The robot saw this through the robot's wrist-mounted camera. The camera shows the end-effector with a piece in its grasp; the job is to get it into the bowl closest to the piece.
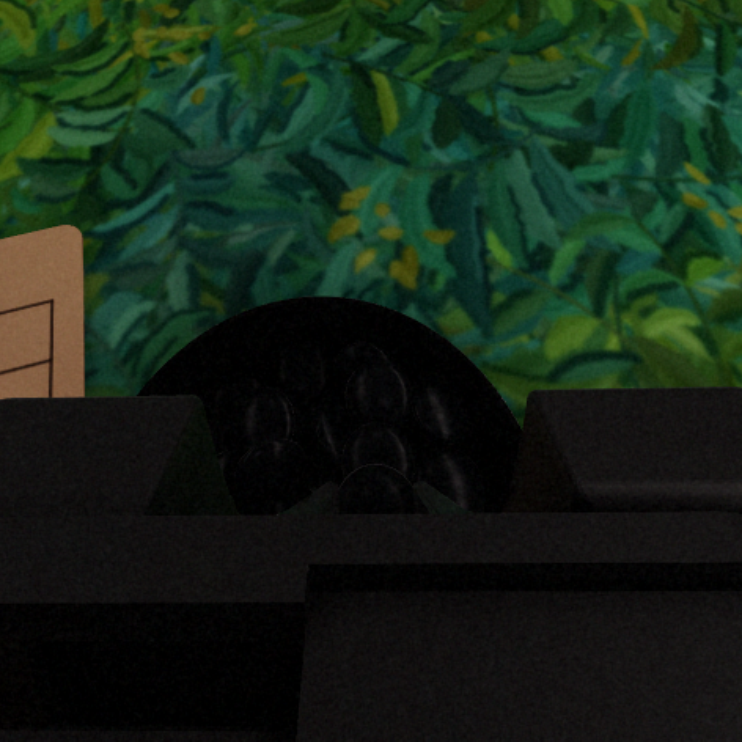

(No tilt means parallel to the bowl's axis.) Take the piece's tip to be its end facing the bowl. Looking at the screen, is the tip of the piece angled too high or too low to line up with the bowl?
Too low

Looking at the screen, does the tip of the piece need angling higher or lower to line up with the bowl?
Higher

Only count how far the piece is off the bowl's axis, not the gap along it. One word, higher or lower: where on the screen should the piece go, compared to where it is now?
lower

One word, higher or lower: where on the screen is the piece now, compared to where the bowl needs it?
higher

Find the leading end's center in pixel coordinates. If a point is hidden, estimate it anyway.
(376, 515)

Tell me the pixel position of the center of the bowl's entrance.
(314, 538)

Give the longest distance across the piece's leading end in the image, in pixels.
105 px

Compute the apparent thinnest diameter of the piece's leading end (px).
88 px

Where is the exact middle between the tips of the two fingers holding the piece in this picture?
(374, 497)

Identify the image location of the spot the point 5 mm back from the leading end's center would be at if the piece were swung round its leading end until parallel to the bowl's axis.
(377, 516)

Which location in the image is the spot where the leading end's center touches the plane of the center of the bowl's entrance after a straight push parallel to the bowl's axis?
(374, 513)

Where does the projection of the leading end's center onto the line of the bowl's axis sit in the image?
(310, 542)
